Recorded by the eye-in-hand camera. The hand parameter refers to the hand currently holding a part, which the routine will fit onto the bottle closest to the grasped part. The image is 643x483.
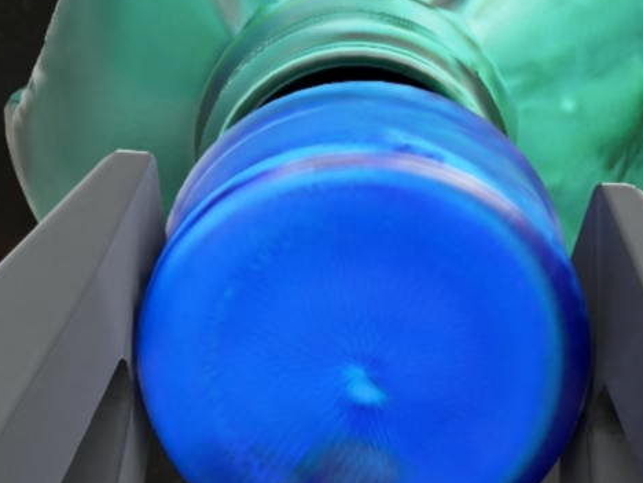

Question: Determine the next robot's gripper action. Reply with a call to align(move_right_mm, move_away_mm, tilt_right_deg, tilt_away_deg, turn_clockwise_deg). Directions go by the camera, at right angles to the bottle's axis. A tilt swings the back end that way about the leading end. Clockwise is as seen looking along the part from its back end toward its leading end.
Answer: align(-0.6, -5.6, 0, 0, 0)
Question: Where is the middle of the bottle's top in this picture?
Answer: (355, 199)
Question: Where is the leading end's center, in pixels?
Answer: (363, 277)
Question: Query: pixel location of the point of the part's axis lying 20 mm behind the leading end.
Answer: (364, 372)
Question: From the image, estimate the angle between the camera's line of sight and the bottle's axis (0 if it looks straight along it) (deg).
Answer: 15°
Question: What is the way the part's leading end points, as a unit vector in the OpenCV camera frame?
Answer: [0.00, -0.31, 0.95]
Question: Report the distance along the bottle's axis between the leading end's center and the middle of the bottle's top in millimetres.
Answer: 5.5 mm
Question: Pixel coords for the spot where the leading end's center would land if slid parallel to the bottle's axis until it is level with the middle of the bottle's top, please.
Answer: (362, 257)
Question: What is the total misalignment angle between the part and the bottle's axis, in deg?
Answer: 0°
